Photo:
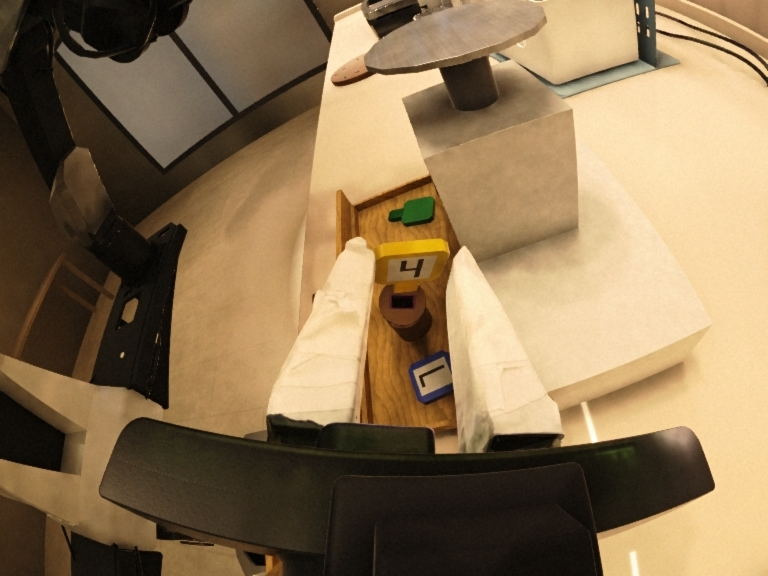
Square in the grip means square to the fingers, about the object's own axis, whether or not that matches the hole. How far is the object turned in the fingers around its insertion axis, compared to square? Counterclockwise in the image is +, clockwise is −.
10°
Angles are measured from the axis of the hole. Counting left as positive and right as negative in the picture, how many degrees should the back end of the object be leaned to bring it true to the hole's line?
4°
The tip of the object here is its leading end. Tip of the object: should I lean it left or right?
Right.
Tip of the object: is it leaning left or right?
Left.
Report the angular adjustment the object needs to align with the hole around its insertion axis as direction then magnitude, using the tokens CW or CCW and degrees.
CW 9
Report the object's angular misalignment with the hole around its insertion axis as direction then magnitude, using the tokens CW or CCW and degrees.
CCW 9
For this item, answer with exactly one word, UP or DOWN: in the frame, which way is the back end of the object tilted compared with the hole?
UP
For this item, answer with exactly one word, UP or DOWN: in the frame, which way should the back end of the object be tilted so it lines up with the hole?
DOWN
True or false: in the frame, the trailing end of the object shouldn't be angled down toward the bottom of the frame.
False
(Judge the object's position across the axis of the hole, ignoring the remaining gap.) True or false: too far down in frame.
False
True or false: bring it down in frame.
True
